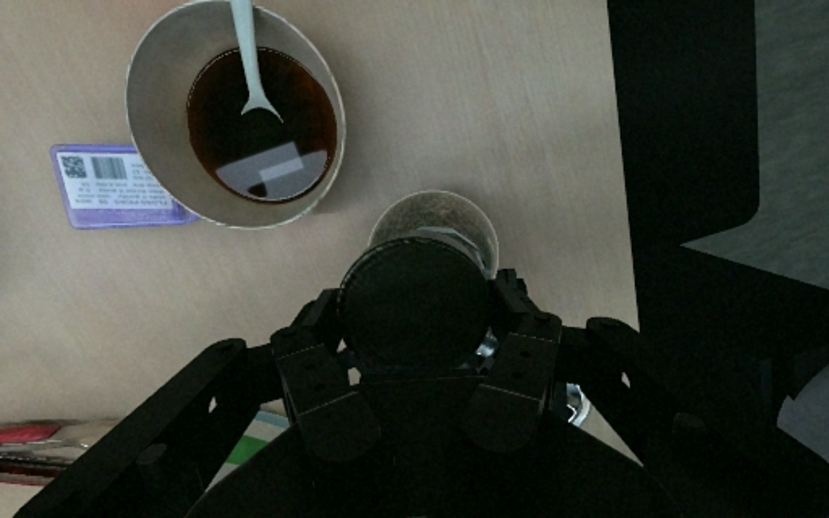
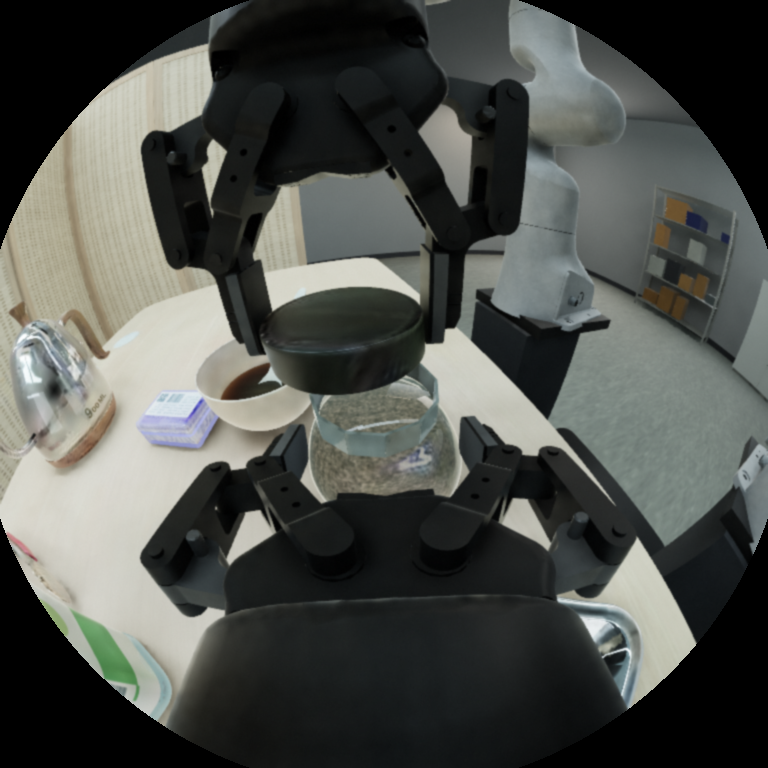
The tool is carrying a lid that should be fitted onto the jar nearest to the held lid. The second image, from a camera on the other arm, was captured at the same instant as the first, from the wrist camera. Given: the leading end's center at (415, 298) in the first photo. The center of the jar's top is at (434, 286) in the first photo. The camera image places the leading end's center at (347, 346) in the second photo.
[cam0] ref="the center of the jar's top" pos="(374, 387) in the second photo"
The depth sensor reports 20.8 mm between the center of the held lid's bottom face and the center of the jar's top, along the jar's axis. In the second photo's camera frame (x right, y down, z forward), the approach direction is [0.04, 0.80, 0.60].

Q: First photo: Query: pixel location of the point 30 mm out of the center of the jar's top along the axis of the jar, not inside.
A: (440, 310)
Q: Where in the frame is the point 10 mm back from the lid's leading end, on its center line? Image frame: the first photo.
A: (416, 307)
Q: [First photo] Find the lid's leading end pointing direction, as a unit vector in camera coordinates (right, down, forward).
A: [-0.03, -0.28, 0.96]
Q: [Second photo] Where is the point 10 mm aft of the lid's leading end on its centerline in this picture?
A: (344, 325)
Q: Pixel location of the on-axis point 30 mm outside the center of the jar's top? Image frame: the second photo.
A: (369, 328)
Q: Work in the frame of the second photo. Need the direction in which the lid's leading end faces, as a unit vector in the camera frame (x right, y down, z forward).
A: [0.04, 0.80, 0.60]
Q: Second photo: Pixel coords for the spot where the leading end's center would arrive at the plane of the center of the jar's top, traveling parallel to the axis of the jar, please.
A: (351, 384)
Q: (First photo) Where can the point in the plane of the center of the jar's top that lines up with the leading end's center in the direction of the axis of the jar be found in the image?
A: (414, 283)
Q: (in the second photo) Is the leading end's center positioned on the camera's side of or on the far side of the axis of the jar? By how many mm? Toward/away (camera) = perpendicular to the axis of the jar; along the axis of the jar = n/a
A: 3.6 mm to the far side
